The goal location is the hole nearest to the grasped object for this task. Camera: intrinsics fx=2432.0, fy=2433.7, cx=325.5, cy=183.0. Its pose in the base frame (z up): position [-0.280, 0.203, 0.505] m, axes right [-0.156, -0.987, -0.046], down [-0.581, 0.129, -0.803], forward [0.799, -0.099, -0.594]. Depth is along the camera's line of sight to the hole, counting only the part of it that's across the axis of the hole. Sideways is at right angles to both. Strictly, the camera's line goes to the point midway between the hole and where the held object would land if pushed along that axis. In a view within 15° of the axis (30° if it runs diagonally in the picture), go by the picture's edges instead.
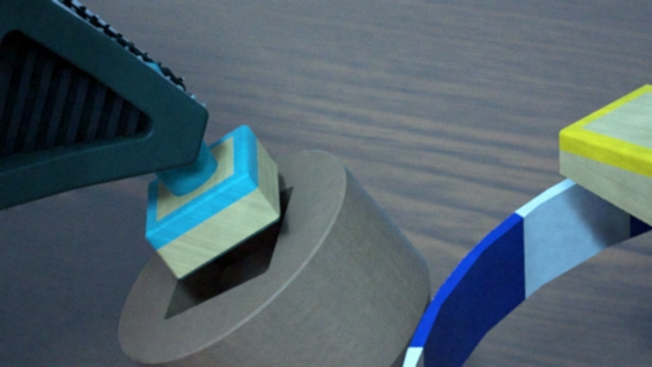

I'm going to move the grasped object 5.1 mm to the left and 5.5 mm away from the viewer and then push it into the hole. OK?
No. Swing the grasped object's tail end 5 degrees to the left, pivoting on its leading end. Roll it 18 degrees clockwise, as seen from its tail end. Then make that move, and slide it straight in.
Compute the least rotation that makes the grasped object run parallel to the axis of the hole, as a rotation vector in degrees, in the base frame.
[-4, -2, 2]
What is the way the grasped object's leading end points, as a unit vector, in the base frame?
[-0.22, -0.48, -0.85]
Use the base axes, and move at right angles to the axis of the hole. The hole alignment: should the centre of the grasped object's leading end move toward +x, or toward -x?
+x
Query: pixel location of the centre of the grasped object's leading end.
(230, 224)
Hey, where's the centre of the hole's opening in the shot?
(229, 252)
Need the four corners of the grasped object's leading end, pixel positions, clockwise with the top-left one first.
(180, 228), (279, 167), (282, 219), (178, 283)
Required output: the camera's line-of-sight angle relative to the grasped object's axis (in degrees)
69 degrees
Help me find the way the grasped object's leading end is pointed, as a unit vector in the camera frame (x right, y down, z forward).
[0.55, 0.75, 0.38]
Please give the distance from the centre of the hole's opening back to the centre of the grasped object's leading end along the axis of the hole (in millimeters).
8.2 mm
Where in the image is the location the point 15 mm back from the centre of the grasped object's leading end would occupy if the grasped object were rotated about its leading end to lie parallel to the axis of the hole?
(193, 184)
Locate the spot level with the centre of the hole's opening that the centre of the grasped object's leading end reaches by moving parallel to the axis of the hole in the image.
(249, 245)
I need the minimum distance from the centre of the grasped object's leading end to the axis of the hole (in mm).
7.5 mm
